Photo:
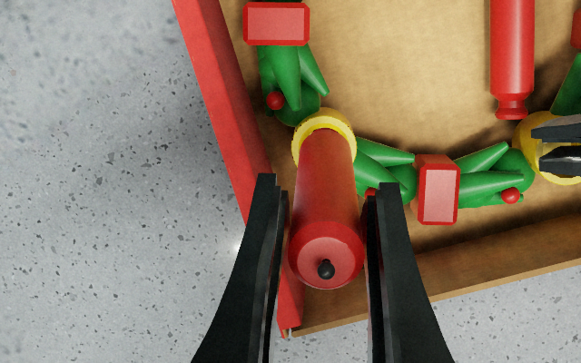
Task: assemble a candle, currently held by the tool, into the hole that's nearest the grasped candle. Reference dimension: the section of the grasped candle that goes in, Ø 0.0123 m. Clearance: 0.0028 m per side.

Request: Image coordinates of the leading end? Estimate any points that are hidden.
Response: [325, 144]
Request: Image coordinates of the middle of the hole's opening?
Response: [323, 148]
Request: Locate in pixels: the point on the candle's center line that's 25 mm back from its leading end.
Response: [325, 171]
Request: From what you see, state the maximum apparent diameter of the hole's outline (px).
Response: 51 px
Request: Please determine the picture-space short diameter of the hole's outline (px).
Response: 50 px
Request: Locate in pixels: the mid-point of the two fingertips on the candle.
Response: [326, 194]
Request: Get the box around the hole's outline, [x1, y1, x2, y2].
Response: [298, 123, 349, 173]
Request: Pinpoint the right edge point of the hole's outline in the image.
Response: [349, 148]
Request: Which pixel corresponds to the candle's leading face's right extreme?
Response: [344, 144]
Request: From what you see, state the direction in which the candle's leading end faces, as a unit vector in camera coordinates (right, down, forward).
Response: [0.05, -0.36, 0.93]
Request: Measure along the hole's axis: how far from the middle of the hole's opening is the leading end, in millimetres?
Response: Hard to tell when looking along the axis: about 12 to 35 mm. A side view would settle it.
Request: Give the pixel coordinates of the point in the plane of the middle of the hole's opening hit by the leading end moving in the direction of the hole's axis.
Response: [324, 132]
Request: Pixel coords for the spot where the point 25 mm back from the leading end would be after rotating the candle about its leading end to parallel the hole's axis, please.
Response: [326, 159]
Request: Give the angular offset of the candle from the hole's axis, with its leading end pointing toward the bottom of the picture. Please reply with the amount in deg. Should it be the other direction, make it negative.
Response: -8
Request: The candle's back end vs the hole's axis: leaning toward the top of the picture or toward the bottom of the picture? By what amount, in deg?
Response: Down, 8°
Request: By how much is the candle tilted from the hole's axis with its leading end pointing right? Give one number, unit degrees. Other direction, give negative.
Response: 0
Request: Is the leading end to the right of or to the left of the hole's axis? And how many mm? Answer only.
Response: 0 mm
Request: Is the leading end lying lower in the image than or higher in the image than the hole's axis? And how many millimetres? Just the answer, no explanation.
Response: Higher, 6 mm
